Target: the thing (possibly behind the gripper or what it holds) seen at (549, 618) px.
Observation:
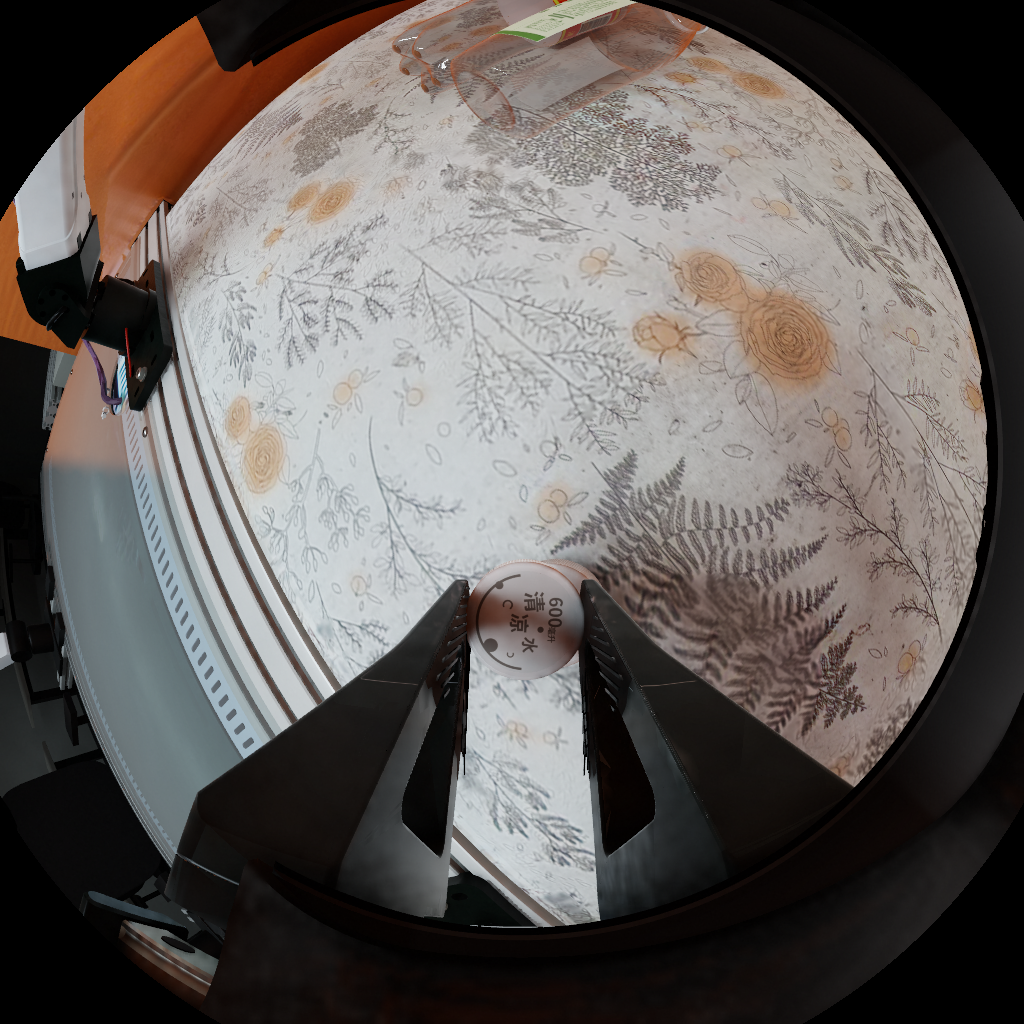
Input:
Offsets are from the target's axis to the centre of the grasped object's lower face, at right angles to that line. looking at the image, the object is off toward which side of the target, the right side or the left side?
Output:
the left side
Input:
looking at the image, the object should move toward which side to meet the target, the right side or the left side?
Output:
the right side
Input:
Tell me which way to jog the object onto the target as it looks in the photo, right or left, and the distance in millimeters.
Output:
Right, 1.0 millimeters
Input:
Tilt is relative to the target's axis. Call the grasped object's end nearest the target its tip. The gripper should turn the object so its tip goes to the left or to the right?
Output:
So the tip goes to the right.
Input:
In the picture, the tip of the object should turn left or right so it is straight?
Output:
right
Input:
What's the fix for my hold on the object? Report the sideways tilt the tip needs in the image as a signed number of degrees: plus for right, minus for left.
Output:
14°
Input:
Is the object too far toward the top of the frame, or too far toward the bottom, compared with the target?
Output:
Too far toward the top
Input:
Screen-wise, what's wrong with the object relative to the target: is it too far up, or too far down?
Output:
It's too far up on the screen.
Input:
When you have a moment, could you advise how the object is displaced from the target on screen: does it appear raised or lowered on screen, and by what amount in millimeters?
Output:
Raised, 8.8 mm
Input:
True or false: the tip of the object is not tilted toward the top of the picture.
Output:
True
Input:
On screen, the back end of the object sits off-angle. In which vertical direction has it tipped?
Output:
Up
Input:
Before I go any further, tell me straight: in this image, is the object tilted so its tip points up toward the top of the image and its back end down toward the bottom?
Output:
No
